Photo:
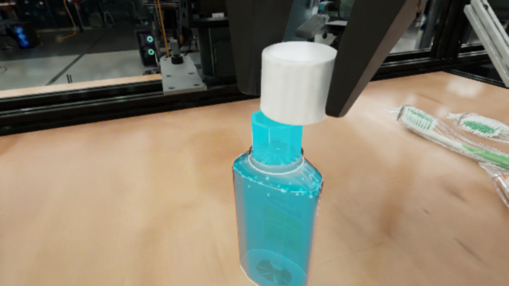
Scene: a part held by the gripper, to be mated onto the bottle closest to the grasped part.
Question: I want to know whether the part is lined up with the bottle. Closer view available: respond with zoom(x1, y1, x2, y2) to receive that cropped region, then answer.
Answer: zoom(230, 30, 390, 190)
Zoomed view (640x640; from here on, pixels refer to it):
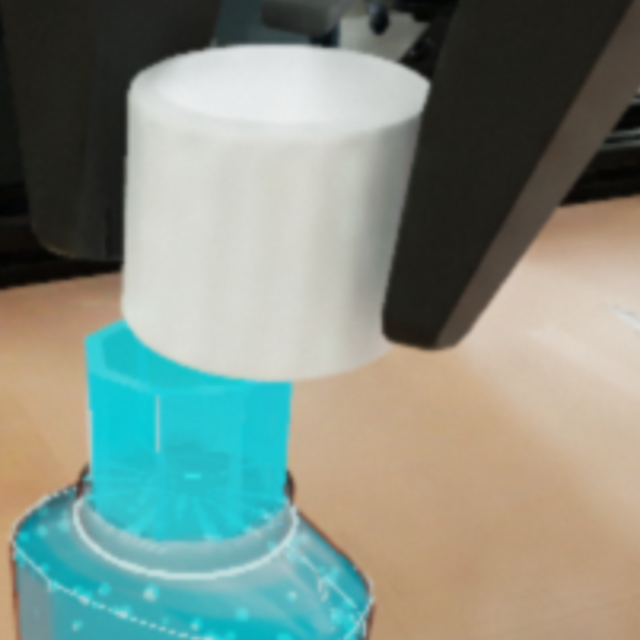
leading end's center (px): (262, 309)
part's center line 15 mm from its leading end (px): (277, 127)
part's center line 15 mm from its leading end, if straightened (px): (273, 122)
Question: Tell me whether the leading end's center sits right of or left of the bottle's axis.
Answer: right
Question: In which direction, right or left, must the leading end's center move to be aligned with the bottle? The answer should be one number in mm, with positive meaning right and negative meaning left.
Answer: -6
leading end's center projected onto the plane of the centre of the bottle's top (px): (260, 350)
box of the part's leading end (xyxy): [121, 250, 407, 383]
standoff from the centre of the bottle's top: 4 mm
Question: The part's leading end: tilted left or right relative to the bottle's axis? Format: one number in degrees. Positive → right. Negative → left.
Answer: -1
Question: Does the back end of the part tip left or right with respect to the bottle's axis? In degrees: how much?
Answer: right, 1°
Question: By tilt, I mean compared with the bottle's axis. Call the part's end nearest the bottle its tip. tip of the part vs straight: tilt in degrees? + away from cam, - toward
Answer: +5°
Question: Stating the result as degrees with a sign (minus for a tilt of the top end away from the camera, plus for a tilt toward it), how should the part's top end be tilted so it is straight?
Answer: -5°
